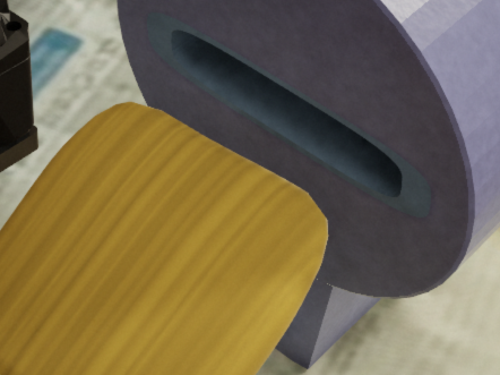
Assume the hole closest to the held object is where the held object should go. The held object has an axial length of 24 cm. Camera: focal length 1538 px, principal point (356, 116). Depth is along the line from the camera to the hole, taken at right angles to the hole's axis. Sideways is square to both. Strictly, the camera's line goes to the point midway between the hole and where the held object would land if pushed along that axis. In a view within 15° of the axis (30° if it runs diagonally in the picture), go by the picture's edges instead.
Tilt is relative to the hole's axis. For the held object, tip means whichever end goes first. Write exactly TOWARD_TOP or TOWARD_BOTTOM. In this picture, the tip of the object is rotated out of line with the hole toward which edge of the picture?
TOWARD_TOP
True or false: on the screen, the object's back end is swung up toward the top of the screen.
False
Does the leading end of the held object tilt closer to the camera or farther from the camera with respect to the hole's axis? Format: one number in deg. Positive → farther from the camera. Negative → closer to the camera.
-16
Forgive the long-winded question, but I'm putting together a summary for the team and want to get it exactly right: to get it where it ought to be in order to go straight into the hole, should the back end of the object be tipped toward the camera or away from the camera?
Toward
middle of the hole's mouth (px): (281, 111)
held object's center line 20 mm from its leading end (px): (171, 232)
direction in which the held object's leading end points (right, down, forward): [0.56, -0.77, 0.29]
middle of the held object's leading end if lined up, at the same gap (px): (233, 150)
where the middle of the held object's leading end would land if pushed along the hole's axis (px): (281, 111)
